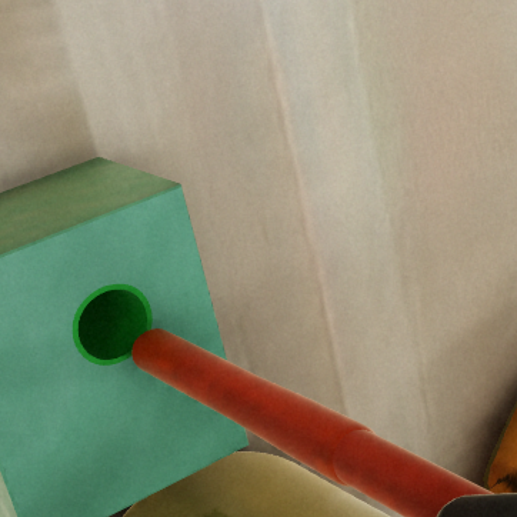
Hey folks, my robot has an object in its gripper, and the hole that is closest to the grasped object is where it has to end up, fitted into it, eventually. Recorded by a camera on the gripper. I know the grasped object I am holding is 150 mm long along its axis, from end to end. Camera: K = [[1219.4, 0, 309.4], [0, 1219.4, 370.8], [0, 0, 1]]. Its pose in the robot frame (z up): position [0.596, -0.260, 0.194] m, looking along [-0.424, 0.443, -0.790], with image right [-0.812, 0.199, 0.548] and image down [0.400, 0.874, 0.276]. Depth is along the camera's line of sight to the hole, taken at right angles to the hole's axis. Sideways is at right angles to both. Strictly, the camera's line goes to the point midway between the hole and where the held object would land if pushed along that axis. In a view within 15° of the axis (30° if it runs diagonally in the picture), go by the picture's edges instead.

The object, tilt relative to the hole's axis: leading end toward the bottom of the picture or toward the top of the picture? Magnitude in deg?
1° down
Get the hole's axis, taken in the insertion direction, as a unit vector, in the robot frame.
[0.00, 0.00, -1.00]
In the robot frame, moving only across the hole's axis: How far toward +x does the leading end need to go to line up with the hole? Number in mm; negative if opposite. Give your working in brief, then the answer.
Move toward the bottom of the picture ≈ -0.2 mm, along [0.78, 0.63, 0.00]
Move away from the viewer ≈ -9.6 mm, along [-0.63, 0.78, 0.00]
x: -0.2 × 0.78 + -9.6 × -0.63 = 5.9 mm
Answer: 5.9
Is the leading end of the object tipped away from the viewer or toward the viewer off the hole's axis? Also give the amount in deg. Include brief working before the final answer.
If it were straight, the object would be seen about 31° from end-on
It's seen about 25° from end-on
Its rear end leans 31 - 25 = 6° toward the viewer, so its leading end points away from the viewer
Answer: 6° away
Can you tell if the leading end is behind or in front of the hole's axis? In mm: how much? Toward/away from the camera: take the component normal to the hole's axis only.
9.6 mm behind
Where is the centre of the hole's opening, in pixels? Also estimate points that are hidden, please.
[113, 324]
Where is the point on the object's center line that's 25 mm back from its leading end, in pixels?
[202, 375]
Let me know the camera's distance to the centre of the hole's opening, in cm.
25.8 cm
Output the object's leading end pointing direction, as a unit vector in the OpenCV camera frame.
[-0.48, -0.21, 0.85]
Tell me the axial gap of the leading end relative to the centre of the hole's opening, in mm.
3.4
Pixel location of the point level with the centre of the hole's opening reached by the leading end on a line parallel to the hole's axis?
[146, 345]
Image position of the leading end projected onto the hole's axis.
[119, 328]
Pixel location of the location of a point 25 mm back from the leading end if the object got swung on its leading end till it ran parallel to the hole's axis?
[211, 383]
